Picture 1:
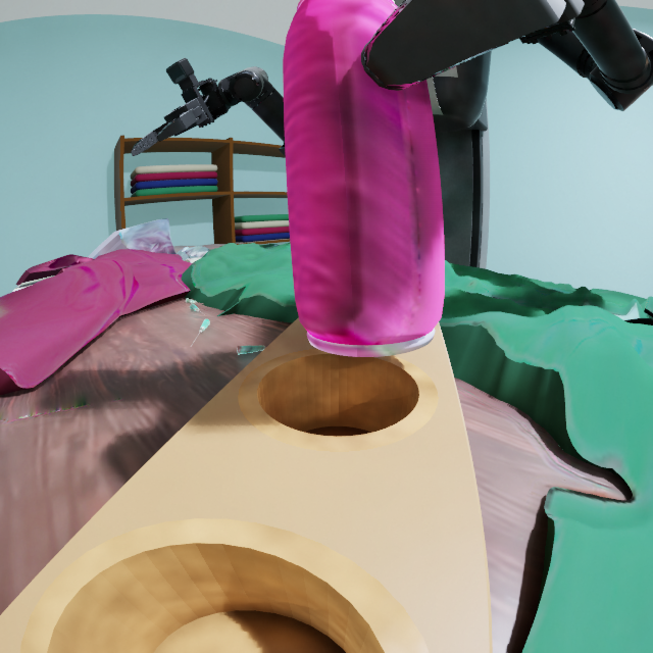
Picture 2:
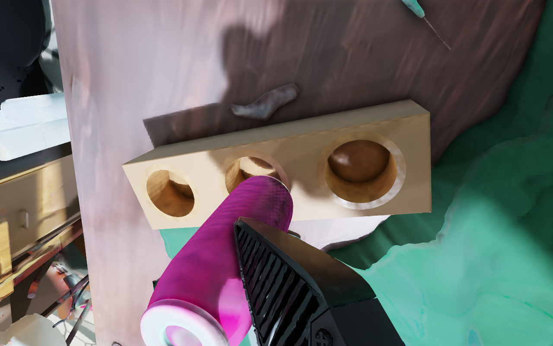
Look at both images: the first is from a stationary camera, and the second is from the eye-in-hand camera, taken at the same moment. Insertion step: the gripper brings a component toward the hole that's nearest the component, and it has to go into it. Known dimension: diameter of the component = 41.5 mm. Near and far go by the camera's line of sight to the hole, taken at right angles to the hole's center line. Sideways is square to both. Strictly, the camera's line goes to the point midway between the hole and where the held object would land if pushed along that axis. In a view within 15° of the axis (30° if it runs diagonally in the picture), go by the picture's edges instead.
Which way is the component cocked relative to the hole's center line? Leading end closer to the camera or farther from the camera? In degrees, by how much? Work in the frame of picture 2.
farther, 5°

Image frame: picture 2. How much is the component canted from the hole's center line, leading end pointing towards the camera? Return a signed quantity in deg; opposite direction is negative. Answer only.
-5

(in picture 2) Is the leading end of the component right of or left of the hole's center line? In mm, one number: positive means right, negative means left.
13.3

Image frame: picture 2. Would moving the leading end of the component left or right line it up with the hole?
left
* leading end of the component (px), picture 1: x=370, y=334
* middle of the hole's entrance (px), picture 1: x=338, y=385
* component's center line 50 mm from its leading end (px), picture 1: x=361, y=157
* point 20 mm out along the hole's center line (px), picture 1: x=338, y=315
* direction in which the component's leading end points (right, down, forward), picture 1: [0.07, 0.96, 0.27]
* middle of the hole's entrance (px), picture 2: x=252, y=185
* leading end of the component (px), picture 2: x=265, y=200
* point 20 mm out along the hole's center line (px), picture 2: x=243, y=198
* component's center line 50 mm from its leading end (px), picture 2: x=240, y=242
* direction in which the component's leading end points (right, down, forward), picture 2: [0.22, -0.34, 0.92]
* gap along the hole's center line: 11.4 mm
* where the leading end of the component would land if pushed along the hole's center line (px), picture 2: x=270, y=192
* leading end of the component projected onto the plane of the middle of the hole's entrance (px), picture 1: x=369, y=369
